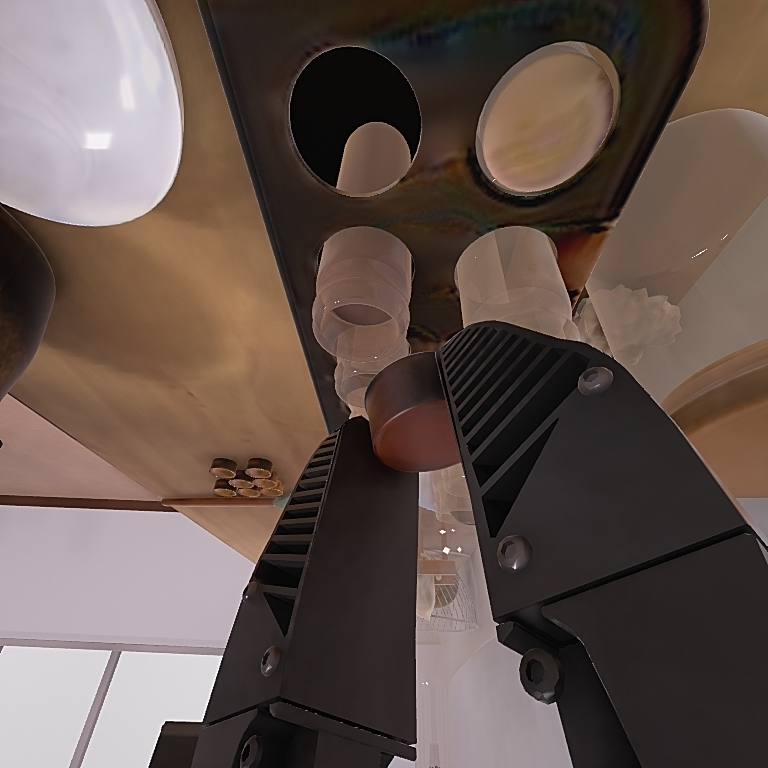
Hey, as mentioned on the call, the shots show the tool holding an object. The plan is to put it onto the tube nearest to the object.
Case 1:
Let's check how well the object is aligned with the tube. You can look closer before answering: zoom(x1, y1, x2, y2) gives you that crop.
zoom(220, 180, 610, 570)
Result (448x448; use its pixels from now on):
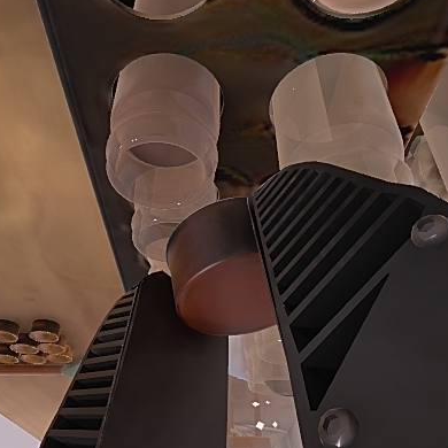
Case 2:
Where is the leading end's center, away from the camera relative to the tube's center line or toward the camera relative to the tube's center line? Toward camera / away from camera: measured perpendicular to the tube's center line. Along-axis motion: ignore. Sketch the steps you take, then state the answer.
Leading end at (232,246), tube at (160,177)
Gap along the axis ≈ 15.4 mm
Pushed straight on, it lands at (230,195)
Its miss has a component of 15.0 px away from the camera
Scale that way ≈ 2.73 px/mm
Offset = 15.0 / 2.73 = 5.5 mm
=> Away
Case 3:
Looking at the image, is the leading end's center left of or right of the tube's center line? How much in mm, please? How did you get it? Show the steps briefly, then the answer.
Leading end at (232,246), tube at (160,177)
Gap along the axis ≈ 15.4 mm
Pushed straight on, it lands at (230,195)
Its miss has a component of 71.3 px right
Scale that way ≈ 4.08 px/mm
Offset = 71.3 / 4.08 = 17.5 mm
=> Right, 17.5 mm
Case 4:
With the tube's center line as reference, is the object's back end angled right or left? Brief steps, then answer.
Leading end at (232,246)
10 mm back along its center line: (242,280)
If it were straight, that would be at (233,284)
The difference has a component of 8.4 px right
At about 4.66 px/mm, that's 8.4 / 4.66 = 1.8 mm
Its back end leans asin(1.8 / 10) = 10° that way, so its leading end points left
=> Right
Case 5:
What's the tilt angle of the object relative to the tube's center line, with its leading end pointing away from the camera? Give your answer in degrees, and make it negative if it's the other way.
+8
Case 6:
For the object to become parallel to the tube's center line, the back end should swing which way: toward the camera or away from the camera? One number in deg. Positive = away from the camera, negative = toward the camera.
+8
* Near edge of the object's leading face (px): (237,195)
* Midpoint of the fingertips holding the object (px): (235,258)
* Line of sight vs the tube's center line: 47 degrees
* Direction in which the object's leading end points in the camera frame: [-0.15, -0.72, 0.68]
